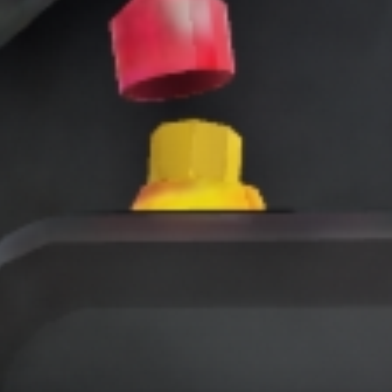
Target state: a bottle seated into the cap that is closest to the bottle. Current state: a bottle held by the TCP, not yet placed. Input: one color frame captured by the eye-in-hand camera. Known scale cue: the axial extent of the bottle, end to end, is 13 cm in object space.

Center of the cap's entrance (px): [177, 84]
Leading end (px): [196, 137]
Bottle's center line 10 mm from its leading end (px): [193, 196]
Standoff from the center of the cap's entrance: 9.6 mm
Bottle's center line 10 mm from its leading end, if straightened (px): [203, 198]
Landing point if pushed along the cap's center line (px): [189, 77]
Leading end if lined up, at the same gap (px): [183, 142]
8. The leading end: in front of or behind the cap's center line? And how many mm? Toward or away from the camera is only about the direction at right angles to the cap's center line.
Unclear from this view: probably between 8.0 mm in front and 3.0 mm behind. I'd look again from closer, or from another side.
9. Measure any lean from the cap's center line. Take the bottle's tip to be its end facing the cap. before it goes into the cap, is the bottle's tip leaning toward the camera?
no
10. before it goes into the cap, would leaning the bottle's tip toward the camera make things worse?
no
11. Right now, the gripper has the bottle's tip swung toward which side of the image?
Right
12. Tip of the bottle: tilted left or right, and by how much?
Right by 9.7°
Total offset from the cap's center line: 3.9 mm
